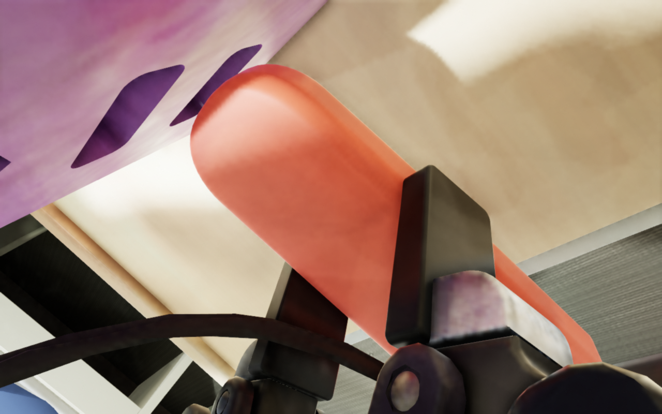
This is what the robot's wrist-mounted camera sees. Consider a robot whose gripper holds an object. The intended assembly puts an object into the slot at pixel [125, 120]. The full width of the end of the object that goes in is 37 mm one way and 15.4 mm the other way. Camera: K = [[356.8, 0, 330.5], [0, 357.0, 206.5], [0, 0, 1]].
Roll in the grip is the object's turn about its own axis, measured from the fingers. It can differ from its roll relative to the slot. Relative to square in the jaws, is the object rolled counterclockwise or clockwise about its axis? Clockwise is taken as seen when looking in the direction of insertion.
clockwise

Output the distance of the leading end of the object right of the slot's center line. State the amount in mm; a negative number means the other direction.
18.5

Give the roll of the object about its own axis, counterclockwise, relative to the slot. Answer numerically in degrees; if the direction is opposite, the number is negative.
-5

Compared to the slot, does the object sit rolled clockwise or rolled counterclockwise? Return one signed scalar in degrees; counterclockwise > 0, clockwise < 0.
-5

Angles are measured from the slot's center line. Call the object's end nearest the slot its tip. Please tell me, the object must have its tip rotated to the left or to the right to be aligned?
To the right.

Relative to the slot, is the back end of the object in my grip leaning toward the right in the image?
Yes

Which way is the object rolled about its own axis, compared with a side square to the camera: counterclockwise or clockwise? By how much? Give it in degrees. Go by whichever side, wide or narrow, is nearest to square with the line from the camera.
counterclockwise, 33 degrees
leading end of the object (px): [213, 98]
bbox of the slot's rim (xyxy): [72, 65, 184, 168]
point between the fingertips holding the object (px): [376, 229]
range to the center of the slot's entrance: 9.6 cm
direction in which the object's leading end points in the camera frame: [-0.73, -0.65, -0.22]
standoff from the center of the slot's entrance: 7.8 mm
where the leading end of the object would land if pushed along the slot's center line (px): [190, 69]
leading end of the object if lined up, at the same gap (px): [149, 148]
